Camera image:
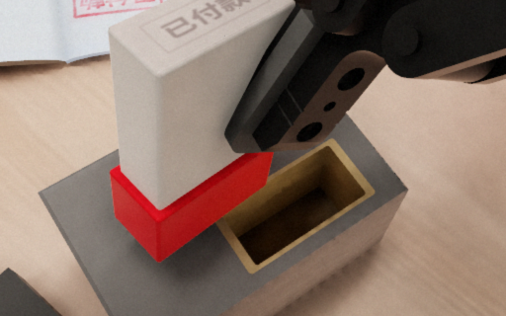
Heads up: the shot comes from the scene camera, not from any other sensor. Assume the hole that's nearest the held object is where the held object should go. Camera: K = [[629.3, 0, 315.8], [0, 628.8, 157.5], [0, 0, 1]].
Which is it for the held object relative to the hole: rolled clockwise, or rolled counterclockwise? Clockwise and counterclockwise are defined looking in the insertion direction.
Counterclockwise
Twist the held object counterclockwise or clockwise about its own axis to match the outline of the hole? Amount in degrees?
Clockwise, 9°
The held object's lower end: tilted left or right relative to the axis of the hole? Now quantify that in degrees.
Left, 8°
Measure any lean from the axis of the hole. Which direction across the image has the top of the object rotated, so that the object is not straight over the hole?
Right
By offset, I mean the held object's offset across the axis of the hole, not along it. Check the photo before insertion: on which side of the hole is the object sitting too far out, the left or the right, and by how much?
The left, 27.9 mm
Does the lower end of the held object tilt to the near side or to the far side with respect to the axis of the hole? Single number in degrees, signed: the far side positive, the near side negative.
-10
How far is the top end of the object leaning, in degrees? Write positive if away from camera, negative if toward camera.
+10°
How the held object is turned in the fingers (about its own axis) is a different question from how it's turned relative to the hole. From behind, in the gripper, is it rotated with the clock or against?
against
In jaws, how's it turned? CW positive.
-16°
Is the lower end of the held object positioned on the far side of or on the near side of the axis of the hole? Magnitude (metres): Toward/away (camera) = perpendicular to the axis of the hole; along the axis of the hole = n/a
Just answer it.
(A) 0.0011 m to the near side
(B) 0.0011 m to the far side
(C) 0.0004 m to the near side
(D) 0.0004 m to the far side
A
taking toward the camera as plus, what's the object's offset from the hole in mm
+1.1 mm
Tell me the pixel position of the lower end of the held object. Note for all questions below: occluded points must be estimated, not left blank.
x=193, y=199
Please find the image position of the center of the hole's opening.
x=294, y=202
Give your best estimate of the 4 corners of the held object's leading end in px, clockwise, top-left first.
x=113, y=216, x=223, y=144, x=267, y=185, x=158, y=264
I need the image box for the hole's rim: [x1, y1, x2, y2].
[219, 144, 366, 266]
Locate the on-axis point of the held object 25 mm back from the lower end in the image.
x=197, y=144
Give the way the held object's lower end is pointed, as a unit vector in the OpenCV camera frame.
[-0.19, 0.58, 0.79]
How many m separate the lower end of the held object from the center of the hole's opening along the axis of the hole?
0.0103 m
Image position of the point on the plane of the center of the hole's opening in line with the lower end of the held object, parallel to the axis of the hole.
x=197, y=213
